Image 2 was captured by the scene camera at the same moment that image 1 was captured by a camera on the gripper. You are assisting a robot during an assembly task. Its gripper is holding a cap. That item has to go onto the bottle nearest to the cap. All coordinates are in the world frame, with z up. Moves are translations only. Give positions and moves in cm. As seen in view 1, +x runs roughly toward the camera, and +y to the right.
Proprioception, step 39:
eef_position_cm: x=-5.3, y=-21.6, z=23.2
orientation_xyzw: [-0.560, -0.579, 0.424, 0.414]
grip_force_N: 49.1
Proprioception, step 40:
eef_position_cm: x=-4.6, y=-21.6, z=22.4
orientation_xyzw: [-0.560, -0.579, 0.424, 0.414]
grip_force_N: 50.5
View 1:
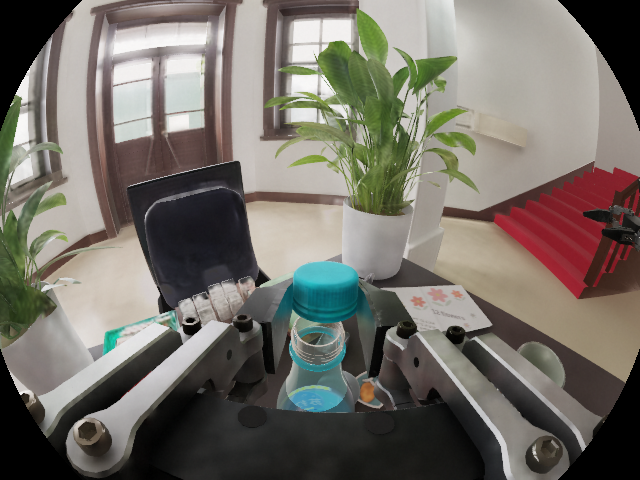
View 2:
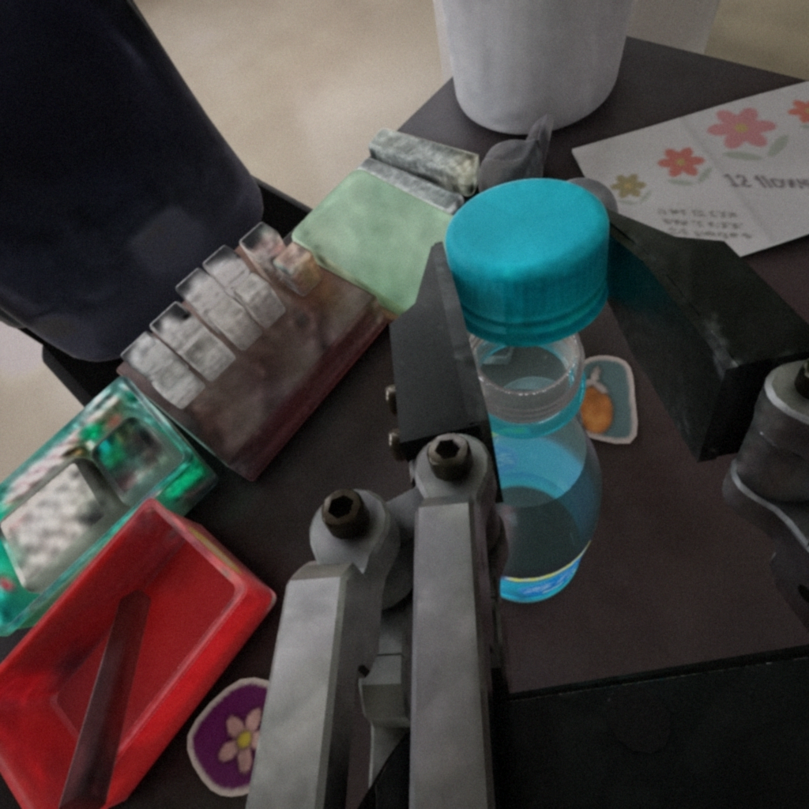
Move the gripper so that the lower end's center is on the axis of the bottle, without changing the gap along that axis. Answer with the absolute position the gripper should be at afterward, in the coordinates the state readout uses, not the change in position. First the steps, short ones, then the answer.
Now at x=-4.6, y=-21.6, z=22.4
Move by x=0.9, y=-0.2, z=0.0
x: -4.6 + 0.9 = -3.7
y: -21.6 - 0.2 = -21.8
z: 22.4 + 0.0 = 22.4
So: x=-3.7, y=-21.8, z=22.4

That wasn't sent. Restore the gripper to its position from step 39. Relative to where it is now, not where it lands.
x=-0.7, y=0.0, z=0.8
